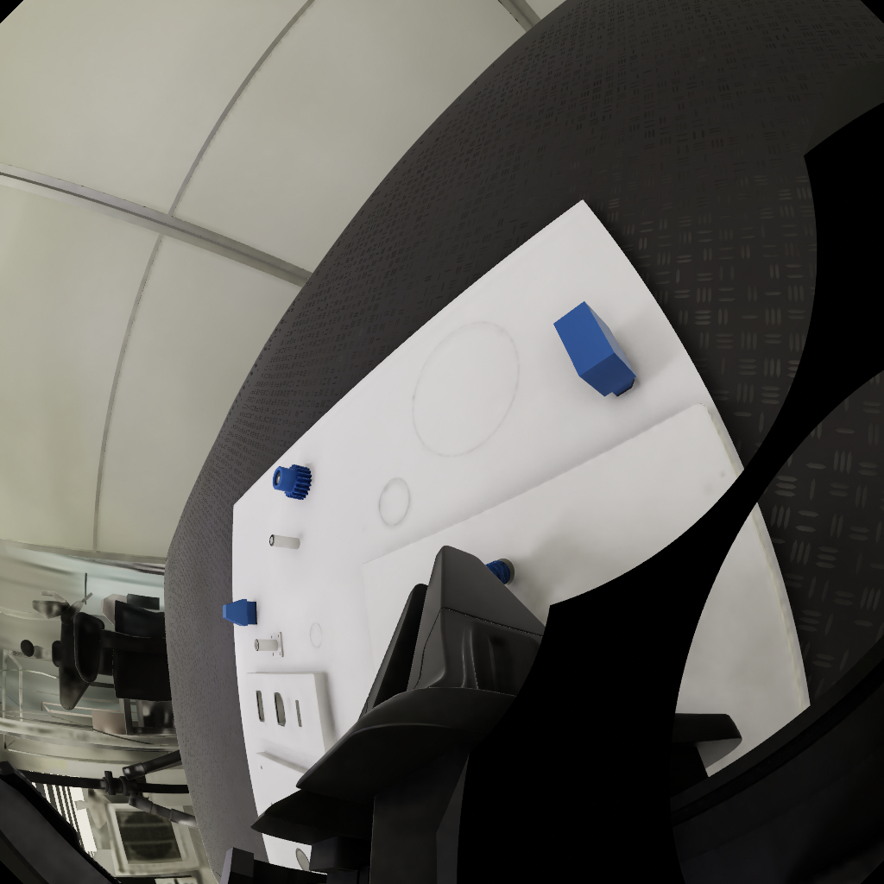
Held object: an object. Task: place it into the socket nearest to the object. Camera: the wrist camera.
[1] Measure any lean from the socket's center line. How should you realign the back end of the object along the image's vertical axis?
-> Tilt it up
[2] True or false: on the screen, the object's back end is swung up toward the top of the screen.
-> False
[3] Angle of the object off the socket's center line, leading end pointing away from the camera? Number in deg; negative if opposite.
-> +7
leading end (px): [499, 572]
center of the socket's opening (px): [502, 572]
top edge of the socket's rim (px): [502, 558]
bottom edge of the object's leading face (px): [500, 585]
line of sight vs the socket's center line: 37°
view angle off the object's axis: 33°
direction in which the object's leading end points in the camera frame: [0.60, 0.02, 0.80]
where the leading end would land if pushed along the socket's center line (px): [502, 572]
